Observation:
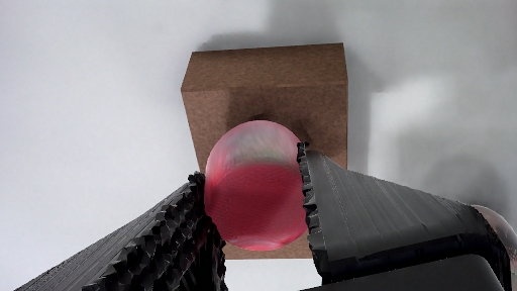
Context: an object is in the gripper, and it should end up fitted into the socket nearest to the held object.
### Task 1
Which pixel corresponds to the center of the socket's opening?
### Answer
x=268, y=161
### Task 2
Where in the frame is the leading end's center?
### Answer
x=257, y=171
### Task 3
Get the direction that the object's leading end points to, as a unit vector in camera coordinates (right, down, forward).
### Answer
[-0.07, -0.65, 0.75]
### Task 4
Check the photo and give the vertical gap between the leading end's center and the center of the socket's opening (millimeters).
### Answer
14.3 mm
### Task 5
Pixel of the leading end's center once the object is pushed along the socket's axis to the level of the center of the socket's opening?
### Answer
x=260, y=137
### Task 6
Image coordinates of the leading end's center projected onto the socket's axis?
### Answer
x=266, y=195
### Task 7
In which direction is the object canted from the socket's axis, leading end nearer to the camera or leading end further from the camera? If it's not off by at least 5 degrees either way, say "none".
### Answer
none
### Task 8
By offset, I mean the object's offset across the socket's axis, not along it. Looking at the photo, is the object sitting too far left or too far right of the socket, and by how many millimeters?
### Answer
Too far left, 2.9 mm
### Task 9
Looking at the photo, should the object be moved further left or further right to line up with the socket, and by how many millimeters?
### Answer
Further right, 2.9 mm
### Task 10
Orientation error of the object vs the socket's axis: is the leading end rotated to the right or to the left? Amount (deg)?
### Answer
left, 8 degrees
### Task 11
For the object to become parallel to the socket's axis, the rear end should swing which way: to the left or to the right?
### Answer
left
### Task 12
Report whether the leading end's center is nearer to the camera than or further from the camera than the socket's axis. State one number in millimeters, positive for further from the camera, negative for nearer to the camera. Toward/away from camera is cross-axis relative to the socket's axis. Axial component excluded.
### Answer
-8.9
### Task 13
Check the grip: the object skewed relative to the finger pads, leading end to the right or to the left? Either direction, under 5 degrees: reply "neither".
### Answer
neither
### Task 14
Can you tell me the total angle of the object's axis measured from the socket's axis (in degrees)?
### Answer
8 degrees
